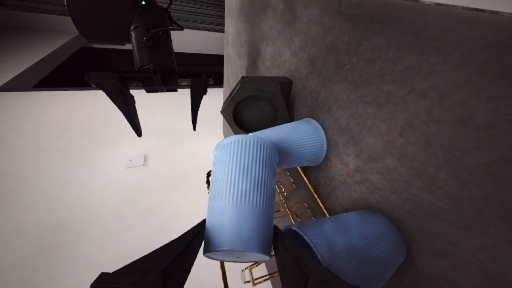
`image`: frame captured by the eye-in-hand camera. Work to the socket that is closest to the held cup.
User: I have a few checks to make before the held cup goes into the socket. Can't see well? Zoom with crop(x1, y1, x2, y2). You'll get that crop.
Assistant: crop(70, 8, 350, 288)
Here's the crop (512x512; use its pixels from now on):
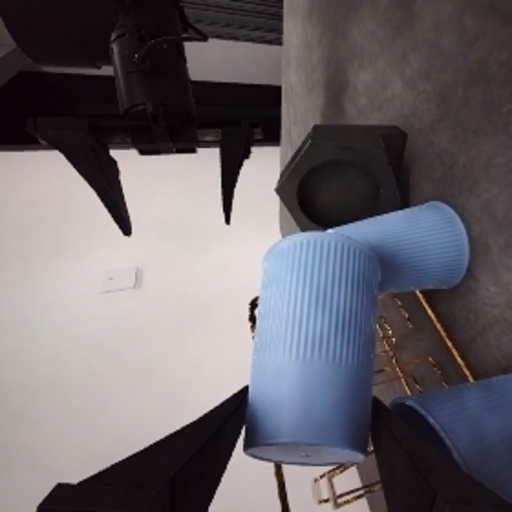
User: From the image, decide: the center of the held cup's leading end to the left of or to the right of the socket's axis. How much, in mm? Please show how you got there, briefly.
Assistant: Leading end at (321, 273), socket at (339, 198)
Gap along the axis ≈ 110.0 mm
Pushed straight in, it lands at (330, 191)
Its miss has a component of 9.4 px left
Scale that way ≈ 0.99 px/mm
Offset = 9.4 / 0.99 = 9.5 mm
Answer: left, 9.5 mm
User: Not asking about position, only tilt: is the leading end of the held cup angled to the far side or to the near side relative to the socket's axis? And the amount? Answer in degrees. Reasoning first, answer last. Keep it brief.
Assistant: If it were straight, the held cup would be seen about 48° from end-on
It's seen about 51° from end-on
Its tail end leans 51 - 48 = 3° to the far side, so its leading end points to the near side
Answer: near side, 3°
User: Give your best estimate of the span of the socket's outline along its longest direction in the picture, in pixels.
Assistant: 84 px
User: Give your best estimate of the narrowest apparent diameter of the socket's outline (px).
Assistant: 72 px
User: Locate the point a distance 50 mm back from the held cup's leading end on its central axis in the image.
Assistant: (315, 339)
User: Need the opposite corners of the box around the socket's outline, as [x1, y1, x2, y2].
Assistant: [296, 159, 381, 231]
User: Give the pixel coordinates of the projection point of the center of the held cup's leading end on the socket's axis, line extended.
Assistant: (333, 281)
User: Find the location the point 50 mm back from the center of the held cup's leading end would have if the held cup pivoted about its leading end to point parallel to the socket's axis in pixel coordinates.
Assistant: (314, 337)
